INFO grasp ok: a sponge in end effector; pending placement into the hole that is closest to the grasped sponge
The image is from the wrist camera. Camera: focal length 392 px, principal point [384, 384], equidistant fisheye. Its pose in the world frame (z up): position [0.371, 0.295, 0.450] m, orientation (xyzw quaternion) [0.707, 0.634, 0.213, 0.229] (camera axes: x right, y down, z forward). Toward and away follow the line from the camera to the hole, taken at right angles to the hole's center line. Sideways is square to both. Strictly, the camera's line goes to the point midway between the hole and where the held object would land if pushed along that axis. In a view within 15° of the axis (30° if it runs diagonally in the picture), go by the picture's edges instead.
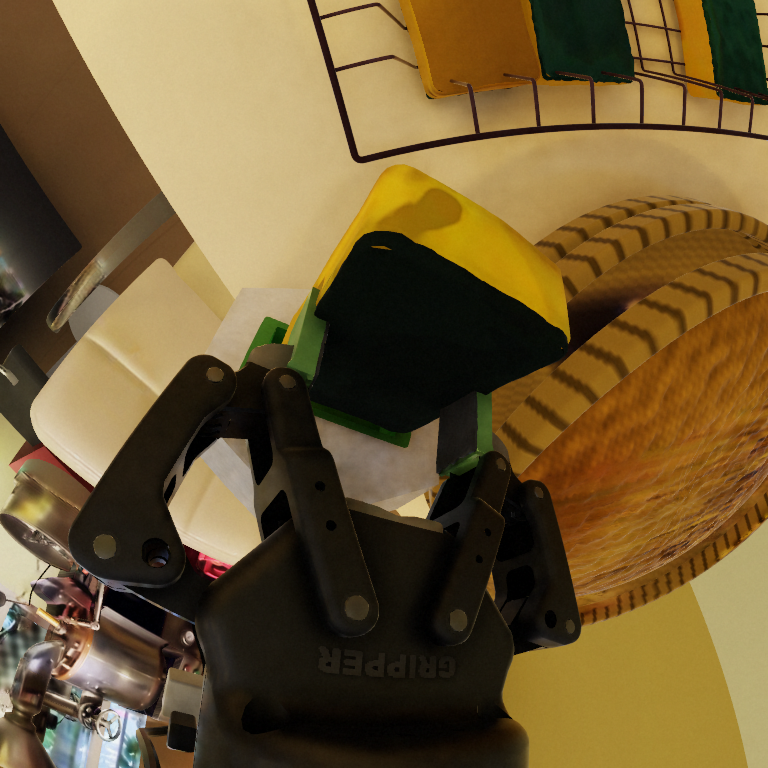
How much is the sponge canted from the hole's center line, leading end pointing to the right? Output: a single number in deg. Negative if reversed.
-6
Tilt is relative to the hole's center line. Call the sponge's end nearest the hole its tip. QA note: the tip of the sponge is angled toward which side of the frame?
Left
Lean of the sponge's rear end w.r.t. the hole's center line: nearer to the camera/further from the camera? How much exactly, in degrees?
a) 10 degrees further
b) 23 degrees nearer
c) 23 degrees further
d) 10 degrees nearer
d
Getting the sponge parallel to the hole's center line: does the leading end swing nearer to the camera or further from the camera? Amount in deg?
Nearer, 10 degrees
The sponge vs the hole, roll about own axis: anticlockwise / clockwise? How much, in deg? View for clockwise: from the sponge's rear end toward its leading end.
Anticlockwise, 1 degree
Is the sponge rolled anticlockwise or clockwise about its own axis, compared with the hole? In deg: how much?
Anticlockwise, 1 degree
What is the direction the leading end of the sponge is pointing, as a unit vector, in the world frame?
[0.71, -0.53, -0.47]
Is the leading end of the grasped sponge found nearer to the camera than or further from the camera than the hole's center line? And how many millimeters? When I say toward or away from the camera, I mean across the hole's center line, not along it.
Nearer, 0.1 mm
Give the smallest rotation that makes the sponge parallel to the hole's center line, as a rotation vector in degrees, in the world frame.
[-5, -10, 3]
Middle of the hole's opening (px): [334, 380]
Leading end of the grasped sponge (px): [346, 379]
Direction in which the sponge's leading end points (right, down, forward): [-0.46, 0.34, 0.82]
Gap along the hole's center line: 6.2 mm
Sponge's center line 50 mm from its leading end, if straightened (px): [392, 313]
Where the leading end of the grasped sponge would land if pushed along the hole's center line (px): [342, 386]
